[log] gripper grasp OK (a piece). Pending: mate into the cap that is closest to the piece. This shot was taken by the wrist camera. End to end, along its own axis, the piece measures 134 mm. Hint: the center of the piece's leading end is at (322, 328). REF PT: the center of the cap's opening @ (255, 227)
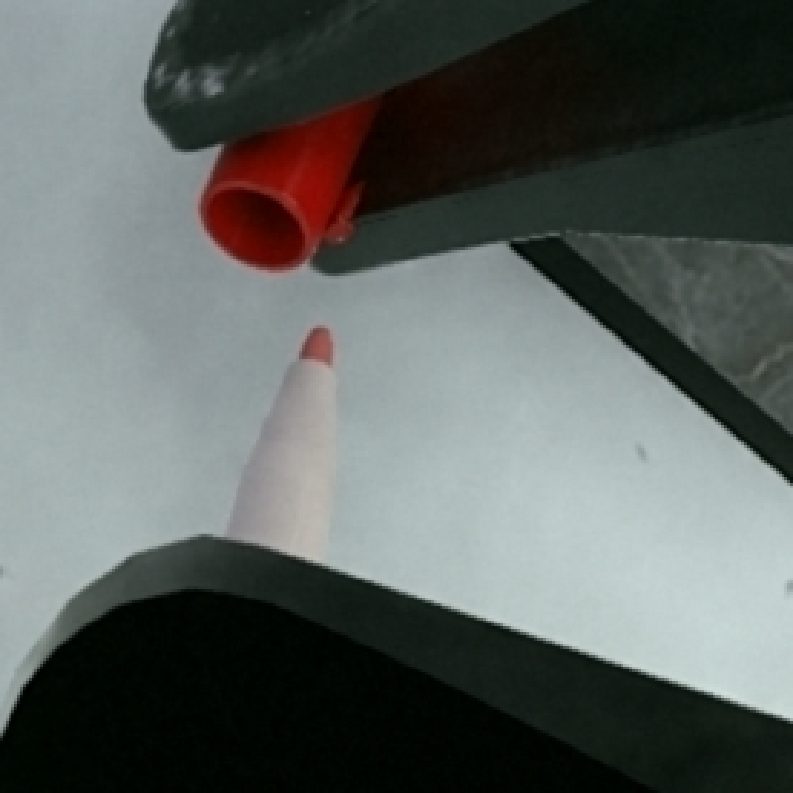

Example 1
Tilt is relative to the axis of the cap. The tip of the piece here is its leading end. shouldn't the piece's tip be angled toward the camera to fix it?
no
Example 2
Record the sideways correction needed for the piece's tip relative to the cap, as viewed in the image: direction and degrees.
Right, 9°
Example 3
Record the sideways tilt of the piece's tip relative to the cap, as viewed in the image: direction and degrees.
Left, 9°
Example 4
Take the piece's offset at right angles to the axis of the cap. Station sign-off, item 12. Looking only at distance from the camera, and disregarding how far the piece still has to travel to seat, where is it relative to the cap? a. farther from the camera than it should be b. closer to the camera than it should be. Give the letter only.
a
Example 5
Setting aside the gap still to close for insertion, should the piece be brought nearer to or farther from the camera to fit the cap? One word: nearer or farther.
nearer
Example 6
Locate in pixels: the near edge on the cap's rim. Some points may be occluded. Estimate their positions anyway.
(268, 194)
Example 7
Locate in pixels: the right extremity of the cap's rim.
(303, 251)
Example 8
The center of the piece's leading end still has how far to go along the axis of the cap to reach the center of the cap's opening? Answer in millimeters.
5.4 mm
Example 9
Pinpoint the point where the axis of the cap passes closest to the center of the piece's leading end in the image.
(233, 278)
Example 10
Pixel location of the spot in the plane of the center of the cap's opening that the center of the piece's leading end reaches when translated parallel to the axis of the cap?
(344, 278)
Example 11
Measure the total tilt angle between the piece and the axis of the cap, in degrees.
9°
